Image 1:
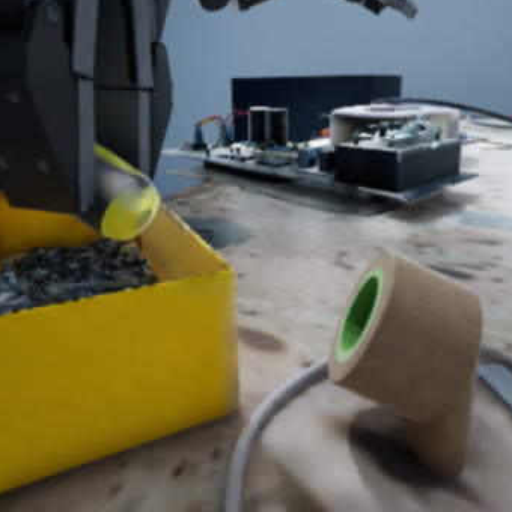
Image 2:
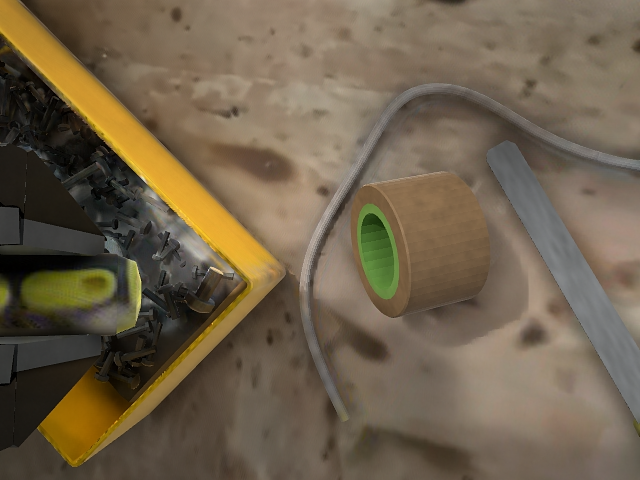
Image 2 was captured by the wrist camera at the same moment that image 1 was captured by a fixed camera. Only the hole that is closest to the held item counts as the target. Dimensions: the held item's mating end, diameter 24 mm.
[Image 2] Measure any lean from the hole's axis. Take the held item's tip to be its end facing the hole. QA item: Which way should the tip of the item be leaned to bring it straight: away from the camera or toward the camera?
The tip should be leaned 4° toward the camera.
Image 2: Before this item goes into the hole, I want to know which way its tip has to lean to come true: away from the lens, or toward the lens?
Toward the lens
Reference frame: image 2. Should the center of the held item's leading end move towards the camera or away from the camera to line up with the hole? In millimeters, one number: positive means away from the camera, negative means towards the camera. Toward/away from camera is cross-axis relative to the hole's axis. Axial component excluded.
-3.0
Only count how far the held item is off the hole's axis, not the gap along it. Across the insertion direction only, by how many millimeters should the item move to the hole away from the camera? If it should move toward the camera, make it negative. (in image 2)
-3.0 mm
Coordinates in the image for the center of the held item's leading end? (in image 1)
(143, 218)
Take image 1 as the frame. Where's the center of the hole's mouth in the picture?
(358, 313)
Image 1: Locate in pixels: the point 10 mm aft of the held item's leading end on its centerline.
(119, 202)
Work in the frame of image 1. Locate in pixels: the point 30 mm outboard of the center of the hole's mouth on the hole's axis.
(273, 273)
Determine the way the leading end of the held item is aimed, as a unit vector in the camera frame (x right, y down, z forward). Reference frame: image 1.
[0.83, 0.53, -0.16]
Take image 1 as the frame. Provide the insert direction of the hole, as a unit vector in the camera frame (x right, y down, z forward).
[0.90, 0.43, 0.01]
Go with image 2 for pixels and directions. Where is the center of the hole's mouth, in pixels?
(376, 251)
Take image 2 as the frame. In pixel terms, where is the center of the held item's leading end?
(140, 293)
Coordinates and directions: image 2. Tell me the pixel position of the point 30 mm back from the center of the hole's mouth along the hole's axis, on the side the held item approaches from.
(290, 269)
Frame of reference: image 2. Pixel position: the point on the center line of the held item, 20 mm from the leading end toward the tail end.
(66, 294)
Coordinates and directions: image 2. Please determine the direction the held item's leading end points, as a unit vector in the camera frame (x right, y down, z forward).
[0.94, 0.02, 0.35]
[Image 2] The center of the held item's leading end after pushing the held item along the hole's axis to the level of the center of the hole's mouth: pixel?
(371, 245)
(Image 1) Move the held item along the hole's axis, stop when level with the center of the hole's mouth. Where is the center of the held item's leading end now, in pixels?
(354, 317)
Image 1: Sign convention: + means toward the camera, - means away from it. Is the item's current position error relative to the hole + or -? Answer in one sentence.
The error is -.
